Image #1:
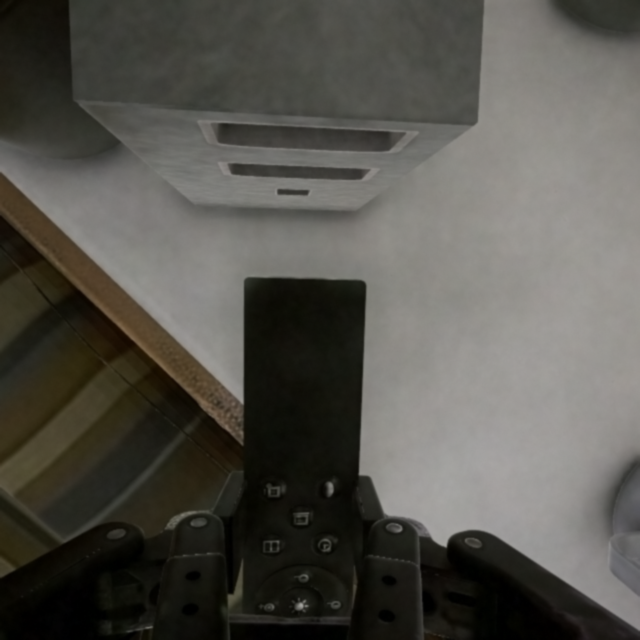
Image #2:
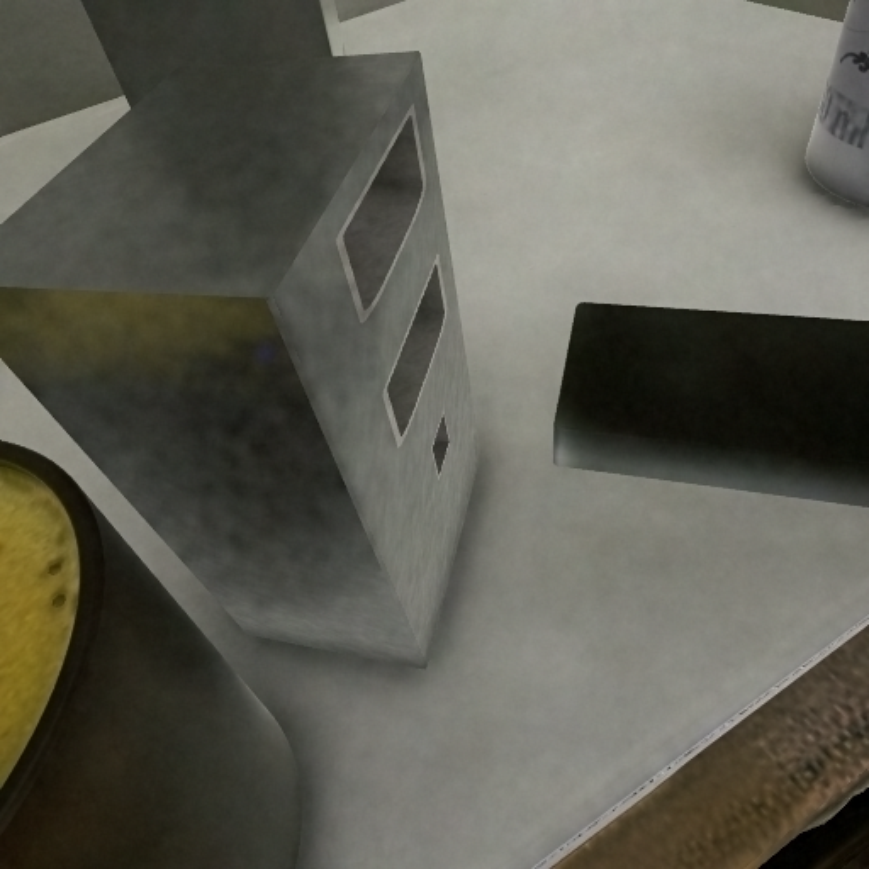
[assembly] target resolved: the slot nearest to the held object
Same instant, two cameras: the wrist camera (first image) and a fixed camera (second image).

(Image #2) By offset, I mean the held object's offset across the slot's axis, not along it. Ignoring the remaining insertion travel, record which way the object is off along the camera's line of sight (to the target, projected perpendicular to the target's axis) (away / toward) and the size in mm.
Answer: Away, 10 mm
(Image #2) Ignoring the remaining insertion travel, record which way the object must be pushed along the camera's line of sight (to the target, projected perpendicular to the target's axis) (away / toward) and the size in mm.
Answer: Toward, 10 mm
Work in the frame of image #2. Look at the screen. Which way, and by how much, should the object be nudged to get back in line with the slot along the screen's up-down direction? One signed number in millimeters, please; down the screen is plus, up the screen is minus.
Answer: -5 mm
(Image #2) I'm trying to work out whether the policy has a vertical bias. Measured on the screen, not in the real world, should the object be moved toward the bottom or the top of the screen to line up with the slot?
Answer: Top
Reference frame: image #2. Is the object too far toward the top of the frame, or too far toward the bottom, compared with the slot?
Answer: Too far toward the bottom
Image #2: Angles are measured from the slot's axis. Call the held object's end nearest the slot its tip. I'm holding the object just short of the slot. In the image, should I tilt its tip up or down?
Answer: Down
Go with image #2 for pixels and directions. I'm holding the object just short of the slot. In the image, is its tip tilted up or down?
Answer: Up
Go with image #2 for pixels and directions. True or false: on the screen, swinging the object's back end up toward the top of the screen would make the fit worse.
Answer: False
